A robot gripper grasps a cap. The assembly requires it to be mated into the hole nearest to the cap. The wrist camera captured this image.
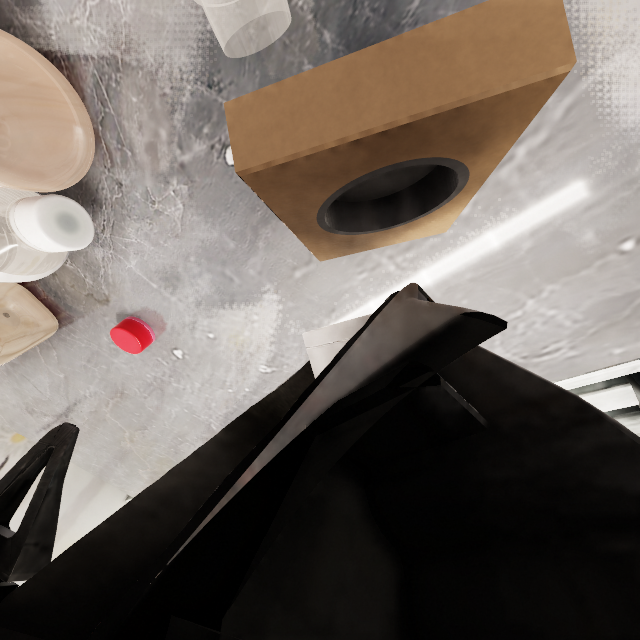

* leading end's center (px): (352, 319)
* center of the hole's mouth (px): (387, 205)
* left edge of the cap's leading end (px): (304, 333)
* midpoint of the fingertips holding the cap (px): (371, 345)
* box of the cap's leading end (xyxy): [302, 305, 405, 333]
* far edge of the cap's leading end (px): (356, 319)
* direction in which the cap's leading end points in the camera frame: [-0.26, -0.96, 0.05]
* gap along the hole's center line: 28 mm
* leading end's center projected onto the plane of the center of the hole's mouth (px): (335, 230)
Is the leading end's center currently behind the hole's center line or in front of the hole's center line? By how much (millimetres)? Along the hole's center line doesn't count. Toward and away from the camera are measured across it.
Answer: behind, 8 mm
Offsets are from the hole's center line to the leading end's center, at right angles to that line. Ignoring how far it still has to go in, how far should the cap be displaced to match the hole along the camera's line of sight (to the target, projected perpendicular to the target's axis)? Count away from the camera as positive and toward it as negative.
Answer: -8 mm
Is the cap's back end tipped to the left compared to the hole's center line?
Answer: no
